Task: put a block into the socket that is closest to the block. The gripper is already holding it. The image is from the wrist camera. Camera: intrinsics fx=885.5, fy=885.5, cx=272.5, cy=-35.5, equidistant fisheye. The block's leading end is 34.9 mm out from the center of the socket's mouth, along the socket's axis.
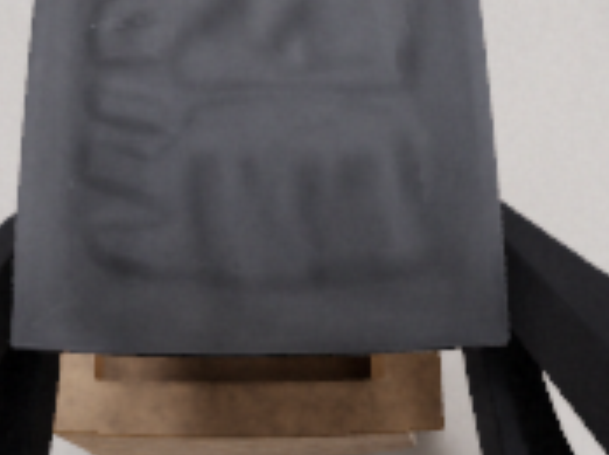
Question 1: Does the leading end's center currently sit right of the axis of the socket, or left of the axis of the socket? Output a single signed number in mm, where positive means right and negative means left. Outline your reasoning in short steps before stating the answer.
Leading end at (259, 200), socket at (238, 244)
Gap along the axis ≈ 34.9 mm
Pushed straight in, it lands at (251, 242)
Its miss has a component of 12.8 px right
Scale that way ≈ 4.87 px/mm
Offset = 12.8 / 4.87 = 2.6 mm
Answer: 2.6
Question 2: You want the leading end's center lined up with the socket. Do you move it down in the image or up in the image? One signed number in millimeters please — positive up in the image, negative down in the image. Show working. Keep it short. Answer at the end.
Leading end at (259, 200), socket at (238, 244)
Gap along the axis ≈ 34.9 mm
Pushed straight in, it lands at (251, 242)
Its miss has a component of 1.9 px up in the image
Scale that way ≈ 4.69 px/mm
Offset = 1.9 / 4.69 = 0.4 mm
Answer: -0.4
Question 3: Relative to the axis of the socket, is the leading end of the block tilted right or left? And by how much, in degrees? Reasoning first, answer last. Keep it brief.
Leading end at (259, 200)
50 mm back along its center line: (257, 121)
If it were straight, that would be at (281, 89)
The difference has a component of 23.5 px left
At about 8.64 px/mm, that's 23.5 / 8.64 = 2.7 mm
Its tail end leans asin(2.7 / 50) = 3° that way, so its leading end points right
Answer: Right, 3°
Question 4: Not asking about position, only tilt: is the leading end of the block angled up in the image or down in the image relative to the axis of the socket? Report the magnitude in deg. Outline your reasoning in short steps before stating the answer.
Leading end at (259, 200)
50 mm back along its center line: (257, 121)
If it were straight, that would be at (281, 89)
The difference has a component of 31.7 px down in the image
At about 8.04 px/mm, that's 31.7 / 8.04 = 3.9 mm
Its tail end leans asin(3.9 / 50) = 4° that way, so its leading end points up in the image
Answer: Up, 4°
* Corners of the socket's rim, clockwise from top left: (105, 112), (369, 114), (384, 379), (93, 380)
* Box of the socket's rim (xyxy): [93, 112, 384, 380]
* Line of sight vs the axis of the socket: 12°
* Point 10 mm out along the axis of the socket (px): (239, 234)
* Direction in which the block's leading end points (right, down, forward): [-0.01, 0.43, 0.90]
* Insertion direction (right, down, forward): [-0.06, 0.50, 0.86]
